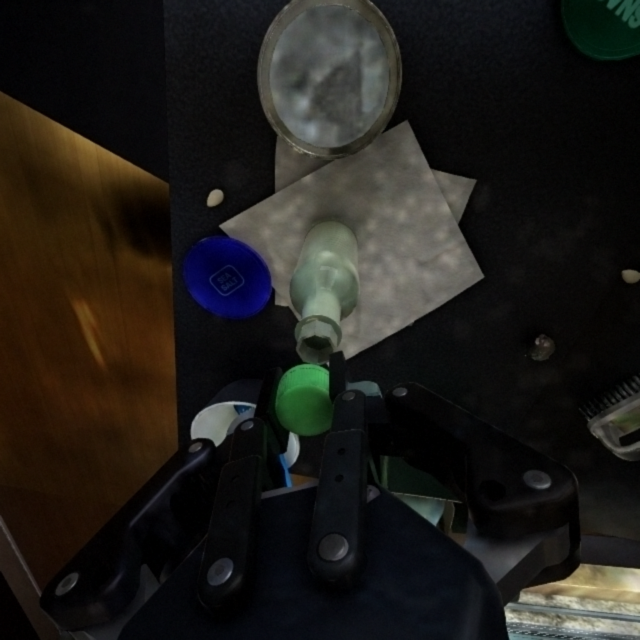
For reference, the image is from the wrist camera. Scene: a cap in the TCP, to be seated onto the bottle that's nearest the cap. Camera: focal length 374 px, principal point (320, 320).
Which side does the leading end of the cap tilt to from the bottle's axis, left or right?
left
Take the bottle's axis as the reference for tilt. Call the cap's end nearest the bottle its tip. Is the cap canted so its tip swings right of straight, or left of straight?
Left
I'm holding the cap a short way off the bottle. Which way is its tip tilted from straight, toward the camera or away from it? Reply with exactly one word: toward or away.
away
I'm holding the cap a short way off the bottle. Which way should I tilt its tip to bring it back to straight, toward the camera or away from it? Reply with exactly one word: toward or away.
toward
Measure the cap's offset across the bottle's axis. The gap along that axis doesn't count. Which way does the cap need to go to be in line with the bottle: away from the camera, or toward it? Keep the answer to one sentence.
It needs to go away from the camera.
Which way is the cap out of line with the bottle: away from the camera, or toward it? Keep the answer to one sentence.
It is out of line toward the camera.
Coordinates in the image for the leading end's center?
(308, 390)
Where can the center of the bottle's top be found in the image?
(316, 349)
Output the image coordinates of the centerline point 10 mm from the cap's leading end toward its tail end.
(307, 403)
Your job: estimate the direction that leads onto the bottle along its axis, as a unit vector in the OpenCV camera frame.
[0.09, -0.52, 0.85]
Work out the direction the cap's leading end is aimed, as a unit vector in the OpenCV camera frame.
[-0.01, -0.37, 0.93]
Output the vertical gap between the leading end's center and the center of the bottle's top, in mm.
34 mm
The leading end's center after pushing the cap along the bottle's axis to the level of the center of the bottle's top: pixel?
(315, 345)
